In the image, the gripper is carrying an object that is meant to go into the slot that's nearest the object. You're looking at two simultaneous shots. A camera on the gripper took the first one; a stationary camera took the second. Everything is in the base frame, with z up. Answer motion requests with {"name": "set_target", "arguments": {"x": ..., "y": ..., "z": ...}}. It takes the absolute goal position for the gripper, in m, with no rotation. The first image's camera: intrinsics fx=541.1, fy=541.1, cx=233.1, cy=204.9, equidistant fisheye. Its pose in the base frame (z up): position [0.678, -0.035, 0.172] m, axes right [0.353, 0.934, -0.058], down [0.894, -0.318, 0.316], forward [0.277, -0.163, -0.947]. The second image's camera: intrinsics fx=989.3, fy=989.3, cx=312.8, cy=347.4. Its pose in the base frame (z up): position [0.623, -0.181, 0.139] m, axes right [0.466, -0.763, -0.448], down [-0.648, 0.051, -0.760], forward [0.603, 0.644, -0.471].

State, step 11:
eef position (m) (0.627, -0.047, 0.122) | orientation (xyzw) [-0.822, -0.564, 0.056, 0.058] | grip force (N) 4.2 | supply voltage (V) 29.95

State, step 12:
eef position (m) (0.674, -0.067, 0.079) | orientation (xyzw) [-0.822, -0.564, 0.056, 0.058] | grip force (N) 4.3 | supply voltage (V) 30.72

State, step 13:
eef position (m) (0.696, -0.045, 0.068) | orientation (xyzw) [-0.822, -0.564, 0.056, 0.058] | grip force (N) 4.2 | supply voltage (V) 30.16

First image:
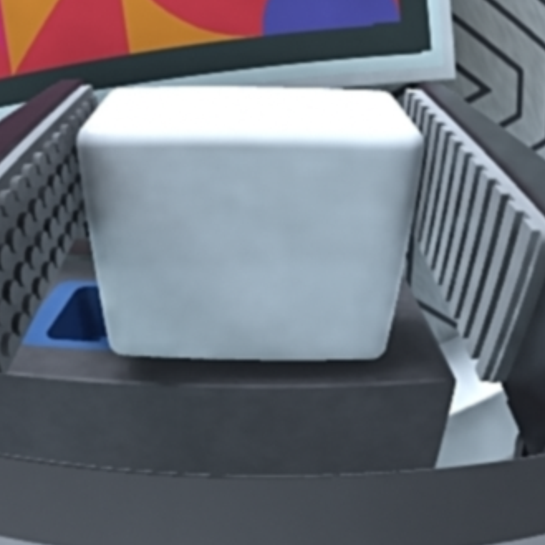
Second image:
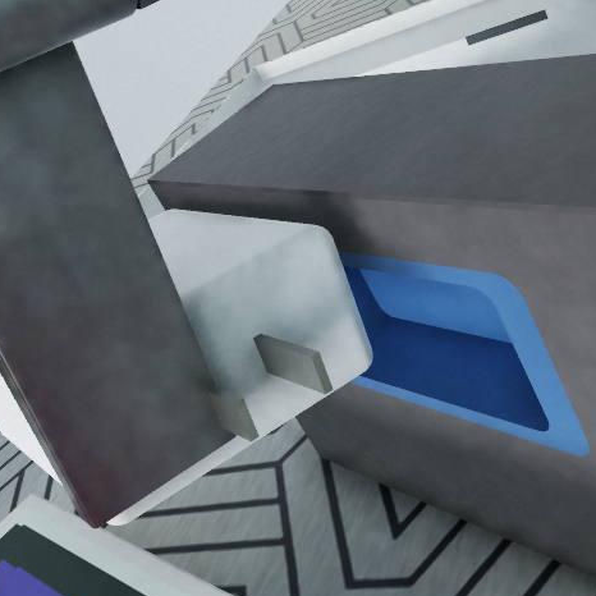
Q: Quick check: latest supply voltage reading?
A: 30.16 V
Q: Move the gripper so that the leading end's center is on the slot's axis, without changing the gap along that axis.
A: {"name": "set_target", "arguments": {"x": 0.690, "y": -0.063, "z": 0.053}}
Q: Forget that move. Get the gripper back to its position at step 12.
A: {"name": "set_target", "arguments": {"x": 0.674, "y": -0.067, "z": 0.079}}
